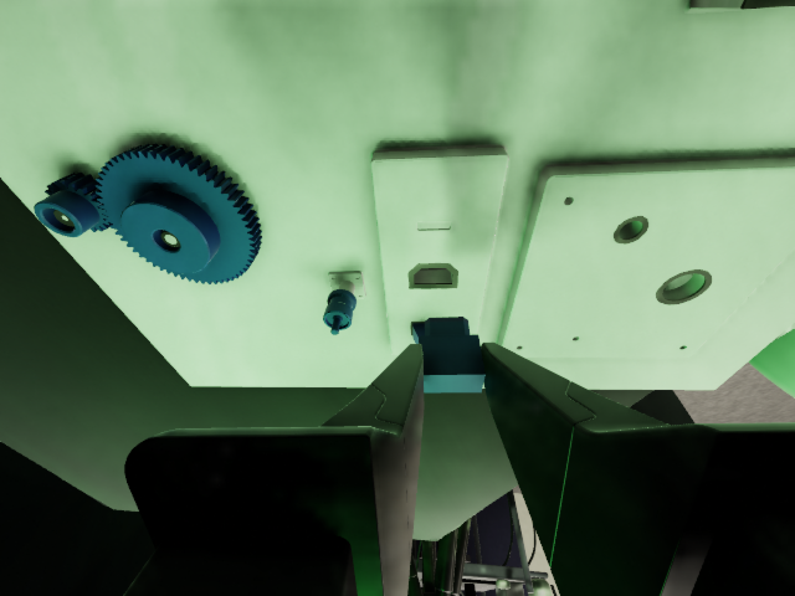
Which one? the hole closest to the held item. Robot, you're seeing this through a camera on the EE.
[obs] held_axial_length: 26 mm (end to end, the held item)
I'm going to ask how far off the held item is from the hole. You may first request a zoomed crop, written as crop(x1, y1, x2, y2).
crop(330, 240, 520, 430)
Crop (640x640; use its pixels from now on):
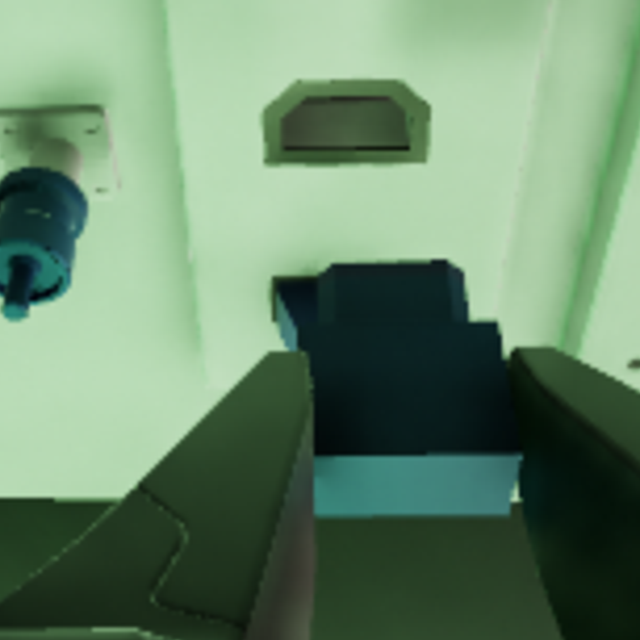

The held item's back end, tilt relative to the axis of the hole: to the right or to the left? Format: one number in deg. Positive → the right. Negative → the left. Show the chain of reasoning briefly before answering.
Leading end at (389, 282)
20 mm back along its center line: (403, 432)
If it were straight, that would be at (404, 426)
The difference has a component of 1.1 px to the left
At about 9.85 px/mm, that's 1.1 / 9.85 = 0.1 mm
Its back end leans asin(0.1 / 20) = 0° that way
Answer: 0

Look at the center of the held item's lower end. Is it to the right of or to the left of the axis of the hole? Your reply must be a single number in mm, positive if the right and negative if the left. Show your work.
Leading end at (389, 282), hole at (346, 124)
Gap along the axis ≈ 33.2 mm
Pushed straight in, it lands at (372, 107)
Its miss has a component of 27.0 px to the right
Scale that way ≈ 7.18 px/mm
Offset = 27.0 / 7.18 = 3.8 mm
Answer: 3.8

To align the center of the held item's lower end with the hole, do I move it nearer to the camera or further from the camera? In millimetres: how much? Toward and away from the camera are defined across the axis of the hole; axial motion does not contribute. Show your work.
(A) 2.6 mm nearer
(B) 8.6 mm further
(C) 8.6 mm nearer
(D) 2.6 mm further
Leading end at (389, 282), hole at (346, 124)
Gap along the axis ≈ 33.2 mm
Pushed straight in, it lands at (372, 107)
Its miss has a component of 14.7 px nearer to the camera
Scale that way ≈ 5.59 px/mm
Offset = 14.7 / 5.59 = 2.6 mm
Answer: D

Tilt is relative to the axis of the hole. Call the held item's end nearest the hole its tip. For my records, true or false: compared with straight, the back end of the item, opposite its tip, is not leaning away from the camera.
False

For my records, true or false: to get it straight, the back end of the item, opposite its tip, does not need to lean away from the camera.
True

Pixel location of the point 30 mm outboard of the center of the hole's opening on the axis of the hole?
(357, 280)

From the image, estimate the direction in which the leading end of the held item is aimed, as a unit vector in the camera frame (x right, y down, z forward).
[0.04, -0.72, 0.70]

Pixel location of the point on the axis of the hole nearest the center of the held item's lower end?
(358, 300)
